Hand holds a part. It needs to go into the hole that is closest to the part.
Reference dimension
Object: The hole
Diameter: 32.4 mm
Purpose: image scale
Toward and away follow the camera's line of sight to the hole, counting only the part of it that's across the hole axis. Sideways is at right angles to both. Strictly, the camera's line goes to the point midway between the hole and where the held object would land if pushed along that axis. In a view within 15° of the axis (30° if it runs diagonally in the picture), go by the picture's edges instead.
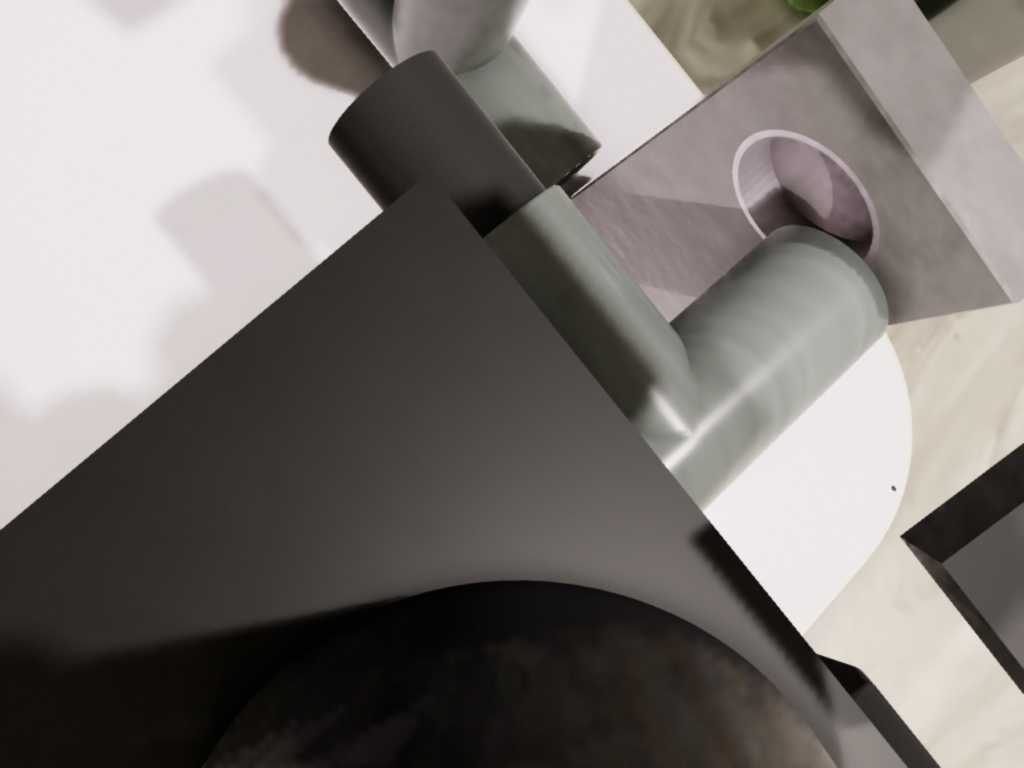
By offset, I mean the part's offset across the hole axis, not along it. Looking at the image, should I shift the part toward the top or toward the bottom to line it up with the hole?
Shift it toward the top of the image.

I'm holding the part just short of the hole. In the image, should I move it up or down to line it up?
up

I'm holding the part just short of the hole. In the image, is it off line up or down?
down

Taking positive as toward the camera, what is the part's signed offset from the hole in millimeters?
-11 mm

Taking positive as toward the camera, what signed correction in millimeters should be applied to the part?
+11 mm
